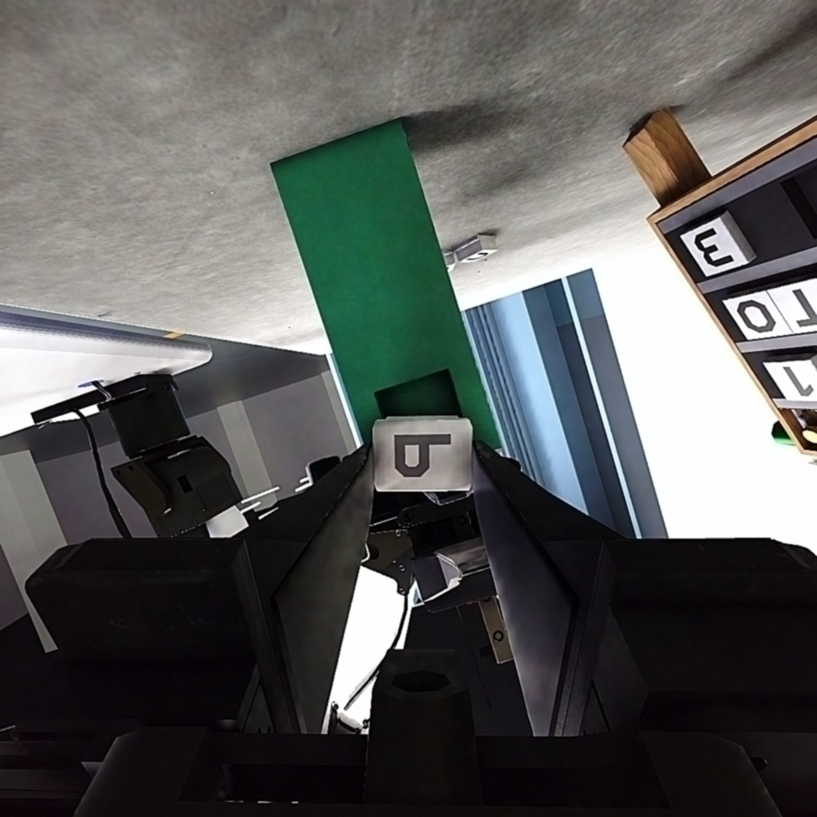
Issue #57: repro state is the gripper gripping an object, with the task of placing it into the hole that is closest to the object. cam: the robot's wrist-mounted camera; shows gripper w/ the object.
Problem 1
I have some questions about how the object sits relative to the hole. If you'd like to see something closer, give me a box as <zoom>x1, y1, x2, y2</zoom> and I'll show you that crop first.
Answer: <zoom>280, 330, 510, 560</zoom>
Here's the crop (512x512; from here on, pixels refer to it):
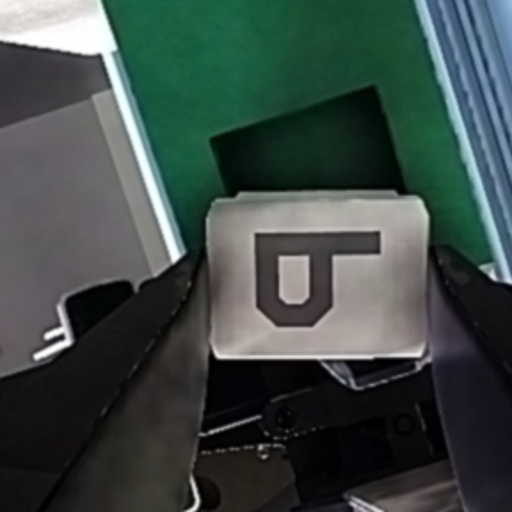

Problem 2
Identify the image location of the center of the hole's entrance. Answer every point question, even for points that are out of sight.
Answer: (317,191)

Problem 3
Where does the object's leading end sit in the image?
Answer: (317,264)

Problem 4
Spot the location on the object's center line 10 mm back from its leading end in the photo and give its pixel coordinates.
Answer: (318,278)

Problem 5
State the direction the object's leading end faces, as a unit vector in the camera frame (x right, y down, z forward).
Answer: [0.03, -0.09, 1.00]

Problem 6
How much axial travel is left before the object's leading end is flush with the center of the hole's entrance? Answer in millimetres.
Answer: Unclear from nearly end-on: probably 0 to 15 mm. A look from the side would help.

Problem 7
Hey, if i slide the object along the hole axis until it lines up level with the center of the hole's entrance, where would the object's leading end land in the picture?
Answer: (317,260)

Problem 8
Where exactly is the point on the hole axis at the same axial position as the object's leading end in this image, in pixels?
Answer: (318,194)

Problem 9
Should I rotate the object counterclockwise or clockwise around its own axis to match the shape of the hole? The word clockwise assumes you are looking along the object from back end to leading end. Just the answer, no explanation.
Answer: counterclockwise

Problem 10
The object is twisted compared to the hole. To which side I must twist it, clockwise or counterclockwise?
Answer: Counterclockwise

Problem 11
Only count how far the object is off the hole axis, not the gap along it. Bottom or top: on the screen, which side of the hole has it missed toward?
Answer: bottom

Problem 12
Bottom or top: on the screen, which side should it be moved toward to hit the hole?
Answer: top
